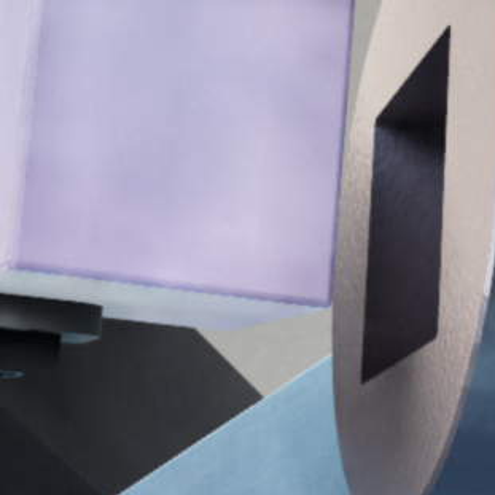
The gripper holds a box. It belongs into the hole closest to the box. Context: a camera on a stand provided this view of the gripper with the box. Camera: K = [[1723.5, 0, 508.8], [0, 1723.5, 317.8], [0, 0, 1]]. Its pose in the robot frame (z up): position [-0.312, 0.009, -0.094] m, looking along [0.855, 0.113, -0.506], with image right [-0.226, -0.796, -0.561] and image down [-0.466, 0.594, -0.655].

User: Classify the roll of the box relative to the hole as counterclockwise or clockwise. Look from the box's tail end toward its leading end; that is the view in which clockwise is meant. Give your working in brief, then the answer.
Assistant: Across its leading end, its midline runs from (278, 321) to (302, 27)
Matched to the hole, that would run from (282, 320) to (297, 30)
So it's rolled about 5° clockwise
Final answer: Clockwise
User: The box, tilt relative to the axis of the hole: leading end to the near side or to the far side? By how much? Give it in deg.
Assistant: Far side, 9°
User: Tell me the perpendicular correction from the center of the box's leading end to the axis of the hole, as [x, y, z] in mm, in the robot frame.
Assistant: [0.6, 4.2, -3.7]
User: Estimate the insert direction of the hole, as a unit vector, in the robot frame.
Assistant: [0.00, -0.66, -0.75]
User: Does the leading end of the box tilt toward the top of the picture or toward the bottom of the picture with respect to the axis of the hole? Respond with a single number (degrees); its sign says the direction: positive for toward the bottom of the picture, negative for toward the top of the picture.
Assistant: 2
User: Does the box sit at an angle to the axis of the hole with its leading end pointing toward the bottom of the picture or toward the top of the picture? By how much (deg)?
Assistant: Down, 2°
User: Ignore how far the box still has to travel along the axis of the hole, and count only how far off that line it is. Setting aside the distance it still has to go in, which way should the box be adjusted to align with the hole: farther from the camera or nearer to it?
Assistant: Farther
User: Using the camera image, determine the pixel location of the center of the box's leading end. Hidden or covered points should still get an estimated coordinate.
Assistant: (290, 172)
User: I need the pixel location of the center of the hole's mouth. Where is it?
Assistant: (403, 215)
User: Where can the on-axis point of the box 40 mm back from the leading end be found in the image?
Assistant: (56, 134)
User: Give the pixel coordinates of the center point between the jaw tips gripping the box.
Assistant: (80, 160)
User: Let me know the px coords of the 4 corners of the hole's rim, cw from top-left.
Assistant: (451, 22), (437, 337), (360, 386), (374, 115)
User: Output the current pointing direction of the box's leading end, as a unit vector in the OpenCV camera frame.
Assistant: [0.88, 0.11, 0.46]
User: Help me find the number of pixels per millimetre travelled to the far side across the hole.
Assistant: 1.4
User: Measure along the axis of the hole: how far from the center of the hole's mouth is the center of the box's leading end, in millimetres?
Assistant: 21.2 mm
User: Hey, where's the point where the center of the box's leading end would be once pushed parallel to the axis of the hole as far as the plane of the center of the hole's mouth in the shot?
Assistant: (409, 187)
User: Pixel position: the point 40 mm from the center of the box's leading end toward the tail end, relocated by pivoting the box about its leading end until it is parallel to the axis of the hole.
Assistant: (50, 142)
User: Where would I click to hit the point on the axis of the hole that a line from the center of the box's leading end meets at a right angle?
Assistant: (284, 200)
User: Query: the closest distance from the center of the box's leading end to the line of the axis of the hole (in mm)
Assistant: 5.6 mm
